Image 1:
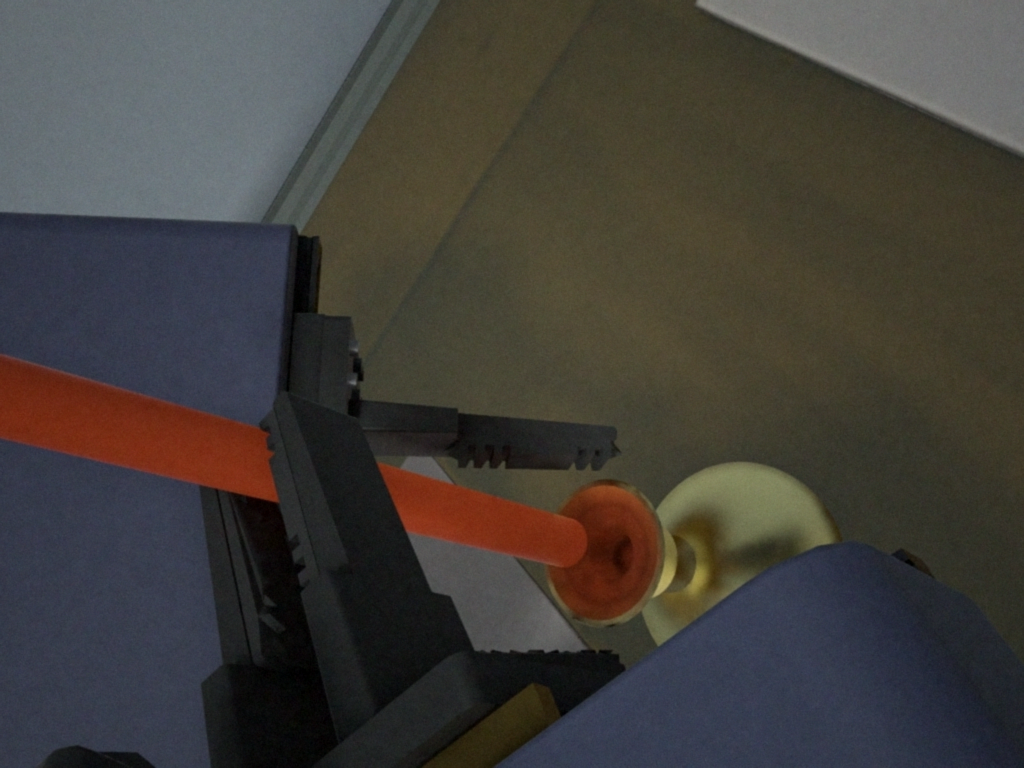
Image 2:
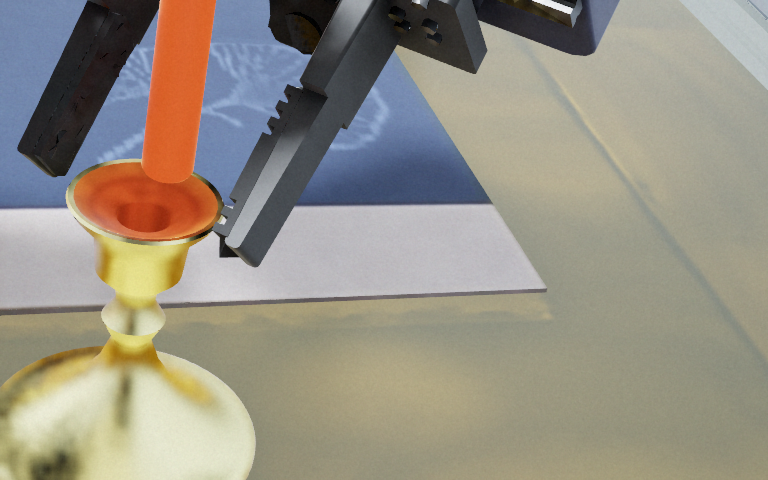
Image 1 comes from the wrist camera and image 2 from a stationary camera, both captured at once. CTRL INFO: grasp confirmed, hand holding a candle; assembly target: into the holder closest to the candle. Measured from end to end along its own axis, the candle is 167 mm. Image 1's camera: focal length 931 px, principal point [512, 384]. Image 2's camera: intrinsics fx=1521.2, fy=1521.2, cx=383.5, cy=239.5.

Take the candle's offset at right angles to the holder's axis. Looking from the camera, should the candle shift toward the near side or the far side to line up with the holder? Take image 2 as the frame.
Near side

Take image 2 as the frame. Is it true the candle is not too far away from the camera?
No

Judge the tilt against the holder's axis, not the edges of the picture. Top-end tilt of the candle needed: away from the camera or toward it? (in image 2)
The top end needs tilting 3° away from the camera.

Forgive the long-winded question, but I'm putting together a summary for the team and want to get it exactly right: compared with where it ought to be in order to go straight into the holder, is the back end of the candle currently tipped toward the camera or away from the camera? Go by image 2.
Toward

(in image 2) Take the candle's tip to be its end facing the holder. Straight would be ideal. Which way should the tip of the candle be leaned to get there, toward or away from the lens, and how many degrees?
Toward the lens, 3°

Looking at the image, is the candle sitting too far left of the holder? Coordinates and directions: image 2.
No

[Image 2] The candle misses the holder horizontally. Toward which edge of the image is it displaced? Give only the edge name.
right

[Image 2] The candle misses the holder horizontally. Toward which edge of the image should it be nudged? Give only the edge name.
left
